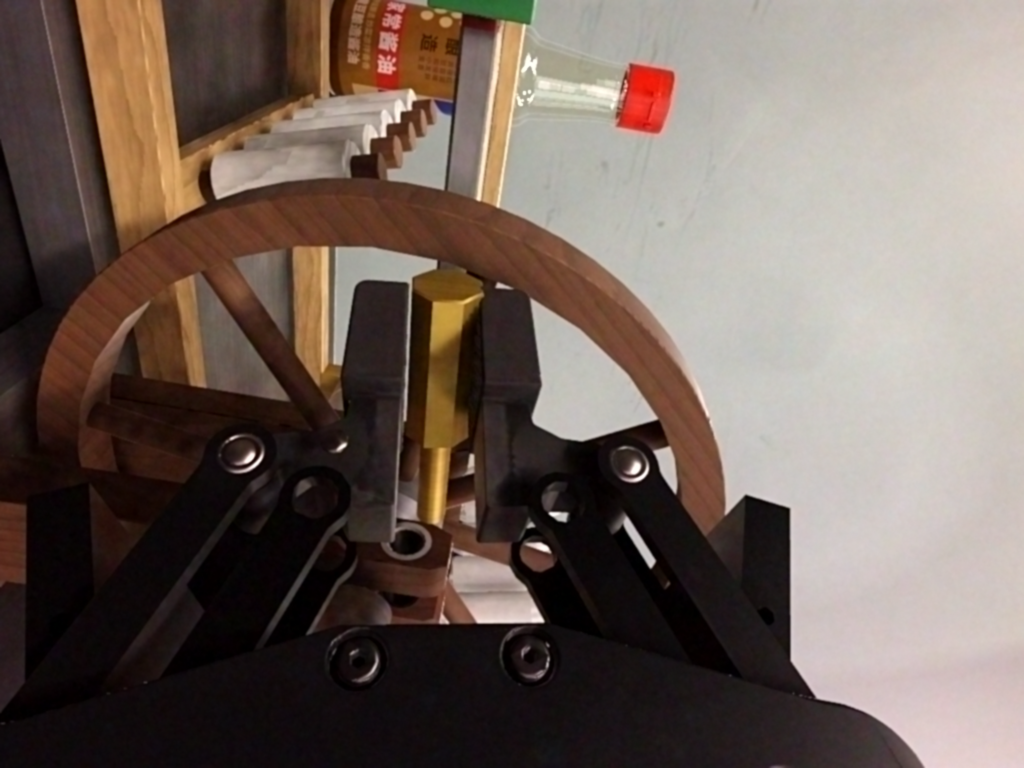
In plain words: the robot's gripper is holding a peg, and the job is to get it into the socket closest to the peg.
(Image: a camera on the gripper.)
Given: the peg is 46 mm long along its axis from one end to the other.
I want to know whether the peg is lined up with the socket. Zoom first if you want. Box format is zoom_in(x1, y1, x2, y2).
zoom_in(310, 390, 540, 620)
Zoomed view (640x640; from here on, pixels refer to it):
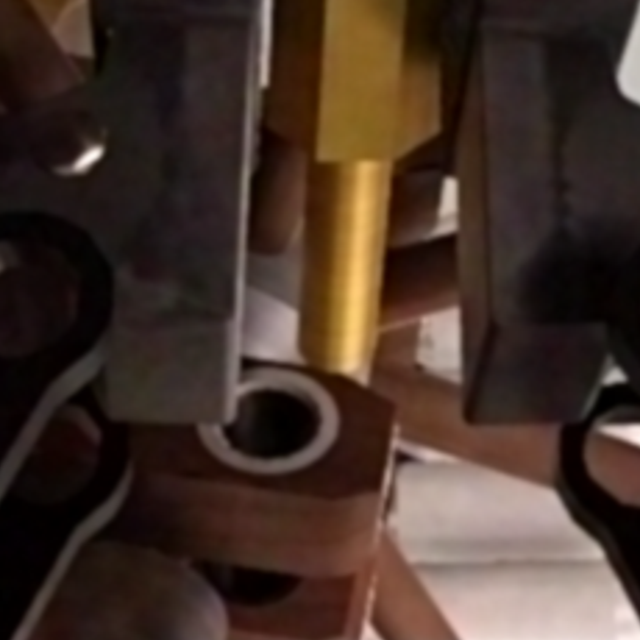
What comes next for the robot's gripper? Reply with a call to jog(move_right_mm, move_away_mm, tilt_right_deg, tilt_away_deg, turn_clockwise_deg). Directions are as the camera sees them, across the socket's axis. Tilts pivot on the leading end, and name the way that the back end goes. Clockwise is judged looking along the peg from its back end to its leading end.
jog(-3.9, -1.8, 0, 1, 0)
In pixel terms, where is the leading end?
(334, 353)
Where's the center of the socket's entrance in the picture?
(268, 420)
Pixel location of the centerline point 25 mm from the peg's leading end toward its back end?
(358, 40)
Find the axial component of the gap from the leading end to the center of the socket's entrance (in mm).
4.4 mm
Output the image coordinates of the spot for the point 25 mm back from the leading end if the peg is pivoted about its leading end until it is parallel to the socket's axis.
(360, 35)
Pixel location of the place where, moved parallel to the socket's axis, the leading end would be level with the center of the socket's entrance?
(330, 402)
